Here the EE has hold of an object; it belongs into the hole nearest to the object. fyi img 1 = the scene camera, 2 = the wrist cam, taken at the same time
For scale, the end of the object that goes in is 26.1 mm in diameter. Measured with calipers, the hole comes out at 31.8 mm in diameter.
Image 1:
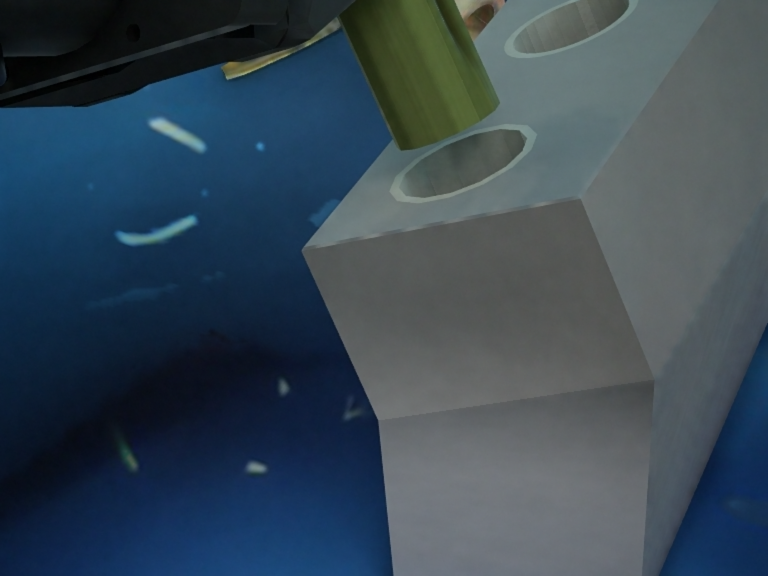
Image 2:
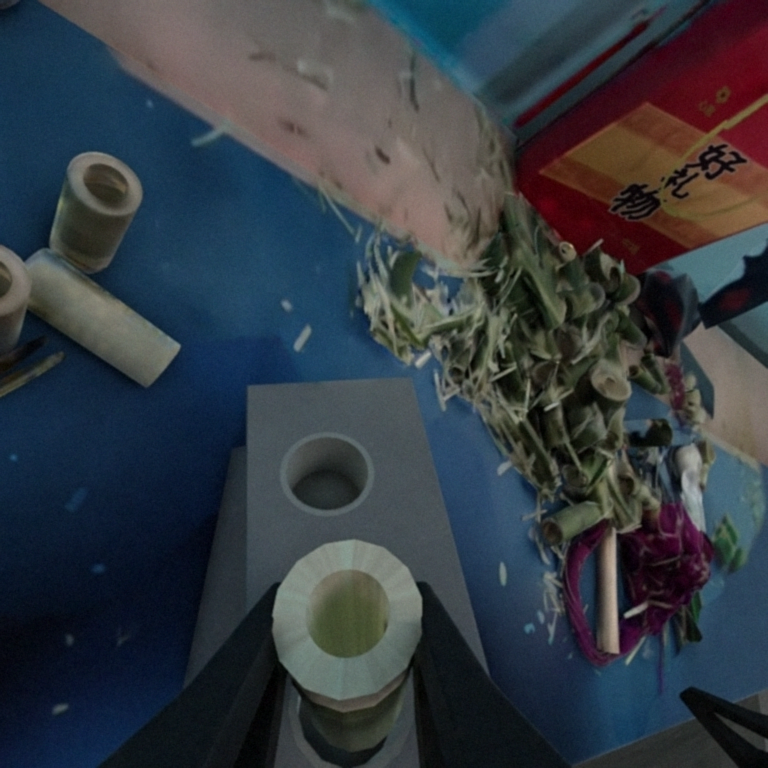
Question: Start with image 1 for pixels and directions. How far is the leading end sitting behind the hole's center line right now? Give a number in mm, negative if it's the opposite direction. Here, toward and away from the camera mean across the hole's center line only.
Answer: 0
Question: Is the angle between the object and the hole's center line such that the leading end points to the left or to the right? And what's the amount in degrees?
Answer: 1° right
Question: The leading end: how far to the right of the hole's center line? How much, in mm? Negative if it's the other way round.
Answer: 0
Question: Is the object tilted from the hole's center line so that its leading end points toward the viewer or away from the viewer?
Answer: toward
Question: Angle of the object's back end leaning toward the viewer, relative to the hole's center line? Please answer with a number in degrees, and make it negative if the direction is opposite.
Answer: -8
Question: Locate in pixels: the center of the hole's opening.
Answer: (462, 162)
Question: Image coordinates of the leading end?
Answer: (448, 125)
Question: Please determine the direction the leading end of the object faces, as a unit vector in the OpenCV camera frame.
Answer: [0.41, 0.88, 0.24]
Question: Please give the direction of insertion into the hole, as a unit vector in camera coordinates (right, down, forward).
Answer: [0.38, 0.85, 0.37]
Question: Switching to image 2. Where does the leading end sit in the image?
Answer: (355, 692)
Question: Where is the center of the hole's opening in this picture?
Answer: (352, 698)
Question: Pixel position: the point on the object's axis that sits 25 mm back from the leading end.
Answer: (353, 668)
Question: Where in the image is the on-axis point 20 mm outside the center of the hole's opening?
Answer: (358, 689)
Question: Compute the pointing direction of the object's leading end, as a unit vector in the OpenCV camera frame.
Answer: [-0.02, 0.69, 0.72]
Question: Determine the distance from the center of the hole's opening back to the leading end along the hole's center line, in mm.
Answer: 10
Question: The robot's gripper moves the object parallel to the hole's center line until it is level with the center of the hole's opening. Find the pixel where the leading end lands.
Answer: (352, 697)
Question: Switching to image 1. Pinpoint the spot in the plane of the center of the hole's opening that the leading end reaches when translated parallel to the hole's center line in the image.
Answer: (464, 162)
